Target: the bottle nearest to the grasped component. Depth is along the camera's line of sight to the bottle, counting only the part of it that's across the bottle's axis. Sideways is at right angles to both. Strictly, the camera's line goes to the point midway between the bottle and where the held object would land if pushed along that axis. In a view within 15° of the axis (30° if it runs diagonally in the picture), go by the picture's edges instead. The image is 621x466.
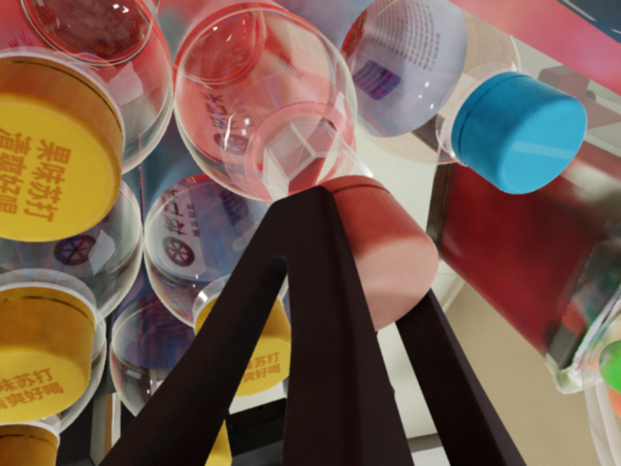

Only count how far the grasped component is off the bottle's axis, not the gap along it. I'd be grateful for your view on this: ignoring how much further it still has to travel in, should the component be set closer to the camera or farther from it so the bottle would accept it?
closer
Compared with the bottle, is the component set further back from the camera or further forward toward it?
Further back
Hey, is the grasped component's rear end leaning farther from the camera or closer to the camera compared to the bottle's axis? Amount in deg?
5 degrees farther
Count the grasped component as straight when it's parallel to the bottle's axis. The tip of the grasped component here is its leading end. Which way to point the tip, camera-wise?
Away from the camera.
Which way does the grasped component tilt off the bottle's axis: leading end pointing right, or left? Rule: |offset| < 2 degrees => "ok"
ok
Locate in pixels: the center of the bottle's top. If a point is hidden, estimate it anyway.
[327, 194]
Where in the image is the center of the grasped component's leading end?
[335, 230]
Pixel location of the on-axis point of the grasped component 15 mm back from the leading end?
[366, 275]
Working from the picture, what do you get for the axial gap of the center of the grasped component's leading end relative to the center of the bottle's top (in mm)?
8
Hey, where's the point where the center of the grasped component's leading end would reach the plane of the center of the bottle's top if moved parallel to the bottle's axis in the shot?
[323, 211]
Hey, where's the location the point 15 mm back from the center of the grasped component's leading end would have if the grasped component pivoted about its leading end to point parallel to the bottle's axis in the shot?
[363, 272]
